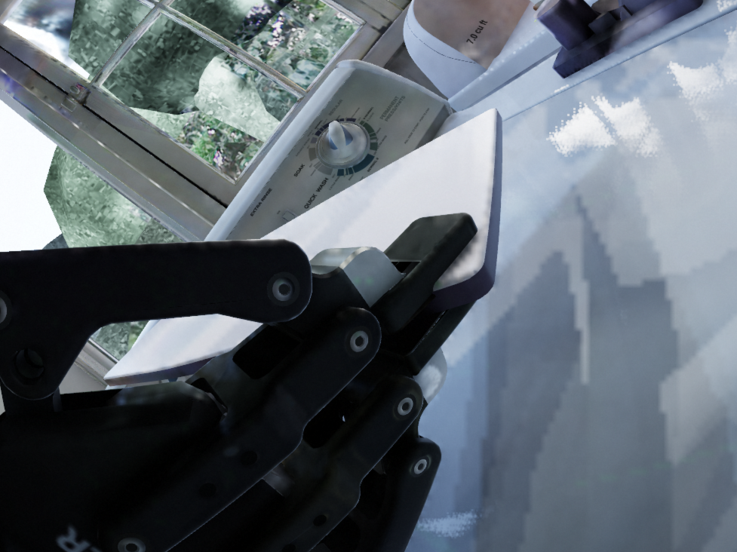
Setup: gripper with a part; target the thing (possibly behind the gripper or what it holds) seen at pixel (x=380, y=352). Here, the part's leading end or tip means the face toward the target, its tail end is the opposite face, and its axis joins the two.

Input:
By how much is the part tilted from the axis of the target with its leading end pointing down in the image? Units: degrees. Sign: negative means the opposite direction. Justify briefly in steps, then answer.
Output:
Leading end at (271, 275)
10 mm back along its center line: (260, 261)
If it were straight, that would be at (256, 265)
The difference has a component of 4.6 px up in the image
At about 1.78 px/mm, that's 4.6 / 1.78 = 2.6 mm
Its tail end leans asin(2.6 / 10) = 15° that way, so its leading end points down in the image
=> 15
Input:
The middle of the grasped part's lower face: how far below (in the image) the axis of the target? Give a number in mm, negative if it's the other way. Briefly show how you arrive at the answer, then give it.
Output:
Leading end at (271, 275), target at (380, 352)
Gap along the axis ≈ 80.2 mm
Pushed straight on, it lands at (379, 354)
Its miss has a component of 1.3 px down in the image
Scale that way ≈ 1.67 px/mm
Offset = 1.3 / 1.67 = 0.8 mm
=> 0.8
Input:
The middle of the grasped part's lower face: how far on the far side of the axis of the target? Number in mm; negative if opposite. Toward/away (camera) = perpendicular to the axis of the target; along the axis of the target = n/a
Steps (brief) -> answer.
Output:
Leading end at (271, 275), target at (380, 352)
Gap along the axis ≈ 80.2 mm
Pushed straight on, it lands at (379, 354)
Its miss has a component of 0.3 px toward the camera
Scale that way ≈ 0.62 px/mm
Offset = 0.3 / 0.62 = 0.5 mm
=> -0.5
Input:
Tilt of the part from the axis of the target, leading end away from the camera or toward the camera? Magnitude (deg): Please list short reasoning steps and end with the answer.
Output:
If it were straight, the part would be seen about 87° from end-on
It's seen about 78° from end-on
Its tail end leans 87 - 78 = 9° toward the camera, so its leading end points away from the camera
=> 9 degrees away
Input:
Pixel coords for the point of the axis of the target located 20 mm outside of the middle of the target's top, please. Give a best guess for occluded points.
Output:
(355, 334)
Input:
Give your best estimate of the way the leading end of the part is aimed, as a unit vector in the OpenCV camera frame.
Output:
[0.60, 0.77, 0.21]
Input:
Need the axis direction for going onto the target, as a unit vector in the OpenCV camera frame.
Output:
[0.81, 0.59, 0.06]
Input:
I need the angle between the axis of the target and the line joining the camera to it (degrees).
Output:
68
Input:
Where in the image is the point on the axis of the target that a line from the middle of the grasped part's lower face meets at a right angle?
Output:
(271, 274)
